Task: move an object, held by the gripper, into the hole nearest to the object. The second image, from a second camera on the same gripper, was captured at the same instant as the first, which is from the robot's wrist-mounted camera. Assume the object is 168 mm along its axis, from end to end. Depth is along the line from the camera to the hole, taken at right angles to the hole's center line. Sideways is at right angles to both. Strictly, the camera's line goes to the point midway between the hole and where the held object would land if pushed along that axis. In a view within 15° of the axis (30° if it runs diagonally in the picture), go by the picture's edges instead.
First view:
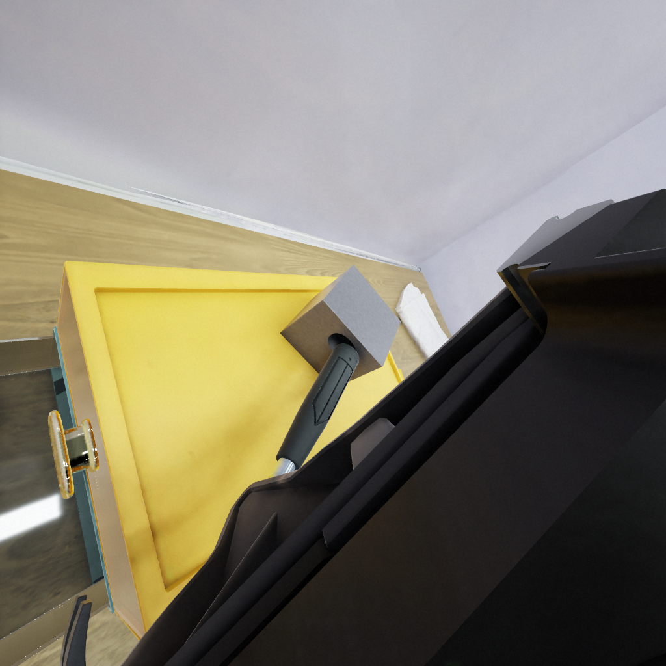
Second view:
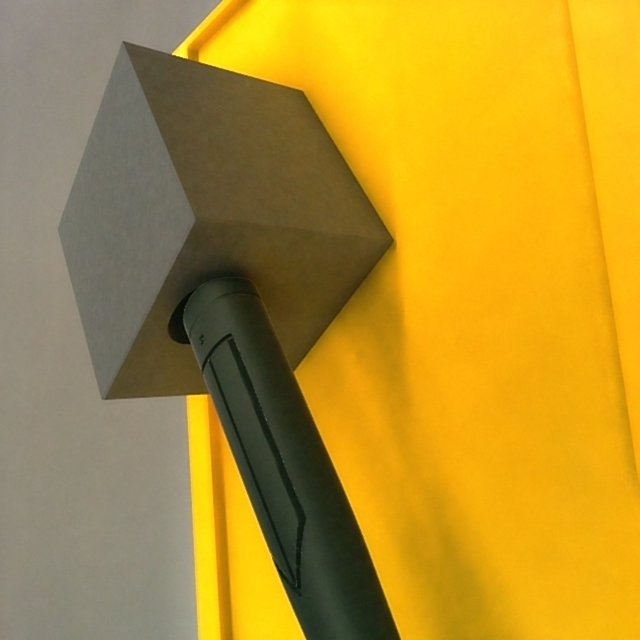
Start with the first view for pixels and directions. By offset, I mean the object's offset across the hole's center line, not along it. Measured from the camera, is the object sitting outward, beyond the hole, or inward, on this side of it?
Outward

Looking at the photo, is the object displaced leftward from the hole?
No

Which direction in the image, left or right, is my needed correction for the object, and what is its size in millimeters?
Left, 5.6 mm

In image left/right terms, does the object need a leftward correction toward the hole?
Yes
